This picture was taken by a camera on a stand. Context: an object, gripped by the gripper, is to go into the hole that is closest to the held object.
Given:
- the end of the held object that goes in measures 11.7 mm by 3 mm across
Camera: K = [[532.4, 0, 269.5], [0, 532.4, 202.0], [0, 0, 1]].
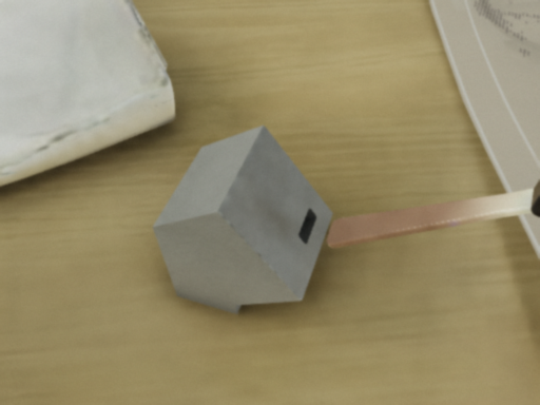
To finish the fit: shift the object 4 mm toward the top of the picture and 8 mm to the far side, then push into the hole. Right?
No. Turn the object 2° clockwise, as seen from its tail end. Then make that move, and guide it straight in.
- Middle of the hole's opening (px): (307, 225)
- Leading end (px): (330, 234)
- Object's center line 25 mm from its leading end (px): (394, 223)
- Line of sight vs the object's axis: 56°
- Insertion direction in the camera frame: [-0.75, 0.17, 0.64]
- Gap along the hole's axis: 15 mm
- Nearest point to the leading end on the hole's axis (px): (340, 220)
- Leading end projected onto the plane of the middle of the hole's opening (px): (297, 239)
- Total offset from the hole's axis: 9 mm
